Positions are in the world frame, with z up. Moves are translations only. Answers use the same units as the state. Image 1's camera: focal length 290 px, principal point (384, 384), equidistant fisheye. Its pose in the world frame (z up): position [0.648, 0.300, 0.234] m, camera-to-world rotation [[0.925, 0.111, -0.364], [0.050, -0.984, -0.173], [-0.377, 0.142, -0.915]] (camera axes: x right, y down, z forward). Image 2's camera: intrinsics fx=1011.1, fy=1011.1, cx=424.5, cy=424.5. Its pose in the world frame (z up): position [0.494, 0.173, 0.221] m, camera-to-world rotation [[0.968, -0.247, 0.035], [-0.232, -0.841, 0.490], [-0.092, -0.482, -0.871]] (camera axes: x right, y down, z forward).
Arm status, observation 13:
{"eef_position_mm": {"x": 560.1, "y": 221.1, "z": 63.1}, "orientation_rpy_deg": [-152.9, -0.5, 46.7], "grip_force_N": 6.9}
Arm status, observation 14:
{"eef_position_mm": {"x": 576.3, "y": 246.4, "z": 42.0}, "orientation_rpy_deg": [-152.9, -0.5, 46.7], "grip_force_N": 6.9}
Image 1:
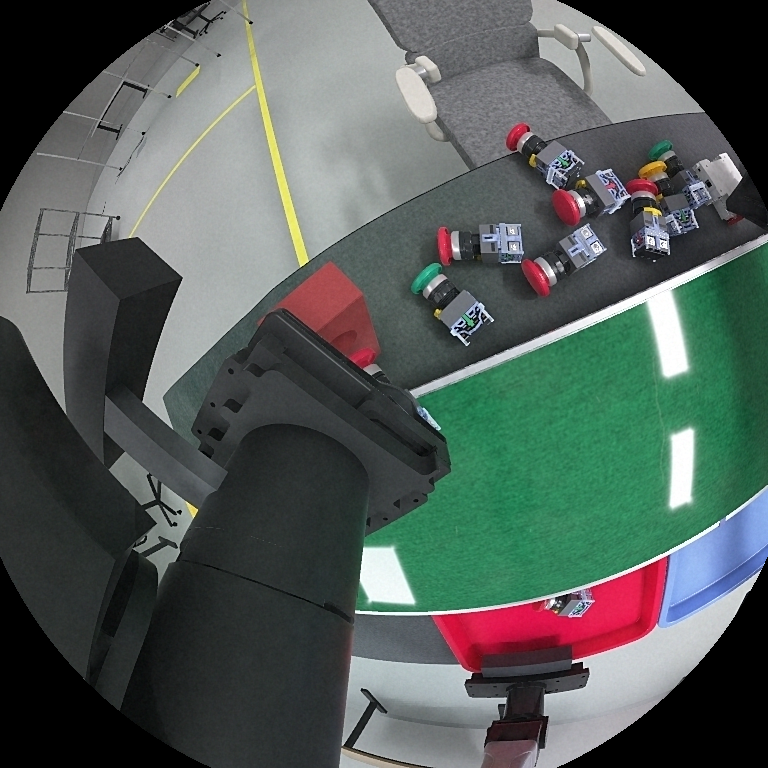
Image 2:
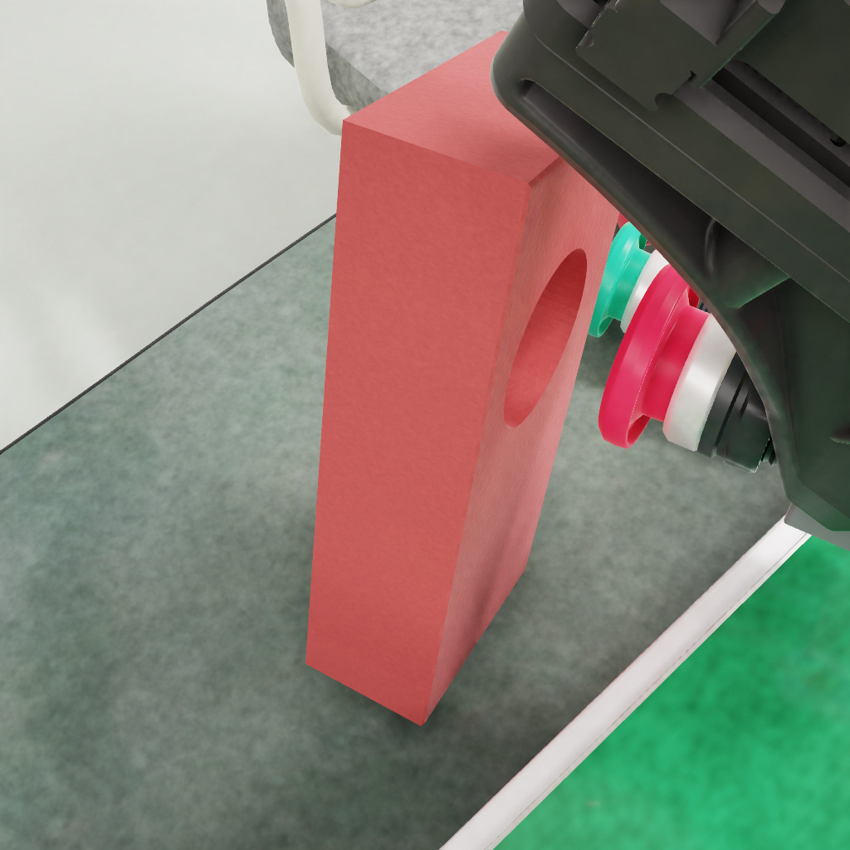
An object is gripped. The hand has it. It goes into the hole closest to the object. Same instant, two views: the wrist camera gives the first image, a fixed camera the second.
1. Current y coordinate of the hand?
246.4

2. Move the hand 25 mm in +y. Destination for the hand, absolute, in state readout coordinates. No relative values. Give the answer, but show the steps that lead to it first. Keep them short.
Now at {"x": 576.3, "y": 246.4, "z": 42.0}
Move by {"x": 0.0, "y": 25.0, "z": 0.0}
x: 576.3 + 0.0 = 576.3
y: 246.4 + 25.0 = 271.4
z: 42.0 + 0.0 = 42.0
=> {"x": 576.3, "y": 271.4, "z": 42.0}

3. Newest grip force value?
6.9 N

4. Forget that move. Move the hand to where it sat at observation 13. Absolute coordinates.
{"x": 560.1, "y": 221.1, "z": 63.1}
